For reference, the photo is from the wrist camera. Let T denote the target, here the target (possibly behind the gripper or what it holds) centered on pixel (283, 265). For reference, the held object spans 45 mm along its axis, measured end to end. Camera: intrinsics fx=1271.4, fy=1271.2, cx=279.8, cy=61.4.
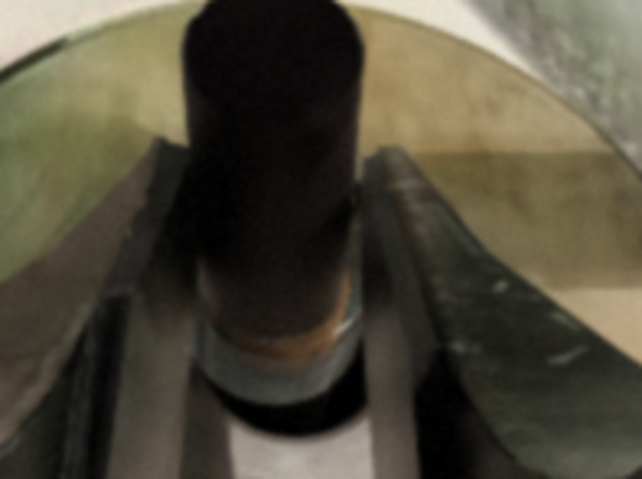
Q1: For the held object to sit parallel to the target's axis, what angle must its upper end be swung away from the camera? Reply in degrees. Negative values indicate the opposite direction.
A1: -2
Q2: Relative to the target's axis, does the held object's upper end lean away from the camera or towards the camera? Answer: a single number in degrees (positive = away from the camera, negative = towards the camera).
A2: 2
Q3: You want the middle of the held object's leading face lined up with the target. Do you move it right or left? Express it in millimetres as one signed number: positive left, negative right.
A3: -1.1
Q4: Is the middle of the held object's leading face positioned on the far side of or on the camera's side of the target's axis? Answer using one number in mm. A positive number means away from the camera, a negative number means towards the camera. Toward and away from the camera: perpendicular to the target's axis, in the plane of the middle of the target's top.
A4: -4.6
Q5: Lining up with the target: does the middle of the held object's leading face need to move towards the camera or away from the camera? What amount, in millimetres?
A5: 4.6 mm away
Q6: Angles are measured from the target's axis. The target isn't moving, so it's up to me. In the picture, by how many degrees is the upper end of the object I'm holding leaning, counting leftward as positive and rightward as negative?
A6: 5°
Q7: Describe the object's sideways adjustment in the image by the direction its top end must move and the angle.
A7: Right, 5°
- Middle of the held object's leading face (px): [272, 276]
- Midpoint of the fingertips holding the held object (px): [273, 136]
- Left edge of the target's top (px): [191, 246]
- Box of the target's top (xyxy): [191, 184, 376, 352]
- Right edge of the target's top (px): [376, 284]
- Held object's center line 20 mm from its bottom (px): [272, 186]
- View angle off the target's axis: 27°
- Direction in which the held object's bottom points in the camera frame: [0.00, 0.63, 0.78]
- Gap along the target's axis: 5.5 mm
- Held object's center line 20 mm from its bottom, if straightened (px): [288, 194]
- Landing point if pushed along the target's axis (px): [269, 295]
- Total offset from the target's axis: 4.7 mm
